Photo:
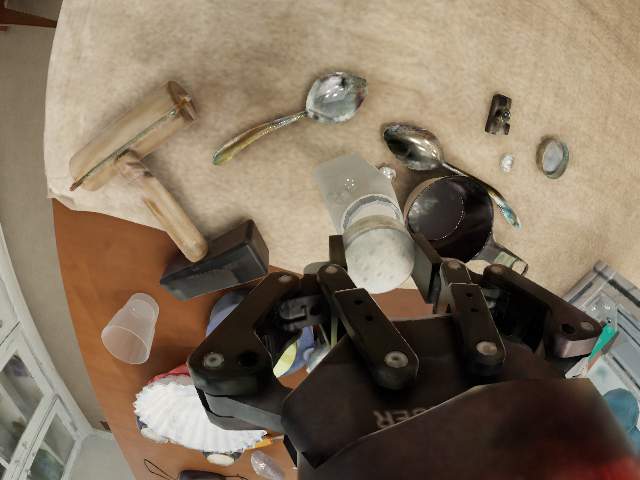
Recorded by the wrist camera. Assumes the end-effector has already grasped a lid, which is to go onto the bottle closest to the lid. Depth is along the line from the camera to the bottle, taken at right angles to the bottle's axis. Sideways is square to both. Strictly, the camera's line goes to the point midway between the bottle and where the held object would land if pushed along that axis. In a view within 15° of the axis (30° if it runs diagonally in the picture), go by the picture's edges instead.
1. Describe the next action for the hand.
Swing the lid's rear end 5.0° right, pivoting on its leading end. Shift the lid 5.9 mm right and 3.2 mm closer to the camera. Then guide it straight on.
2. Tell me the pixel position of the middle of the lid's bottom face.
(374, 247)
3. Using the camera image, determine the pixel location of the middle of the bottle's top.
(376, 229)
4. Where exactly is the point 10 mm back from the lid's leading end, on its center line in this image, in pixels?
(377, 257)
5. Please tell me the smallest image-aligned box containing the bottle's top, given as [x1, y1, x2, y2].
[346, 200, 404, 256]
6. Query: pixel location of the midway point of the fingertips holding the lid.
(374, 251)
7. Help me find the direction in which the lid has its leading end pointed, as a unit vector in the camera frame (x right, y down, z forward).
[-0.02, -0.48, 0.88]
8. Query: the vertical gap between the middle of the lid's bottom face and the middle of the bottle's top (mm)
11.0
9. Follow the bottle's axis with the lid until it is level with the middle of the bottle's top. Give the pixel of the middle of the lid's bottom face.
(369, 239)
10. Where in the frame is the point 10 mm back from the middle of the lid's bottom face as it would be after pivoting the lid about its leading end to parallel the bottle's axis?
(379, 256)
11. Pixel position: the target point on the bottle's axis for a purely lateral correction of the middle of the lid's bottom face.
(381, 237)
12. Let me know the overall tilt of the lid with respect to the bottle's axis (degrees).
5.0
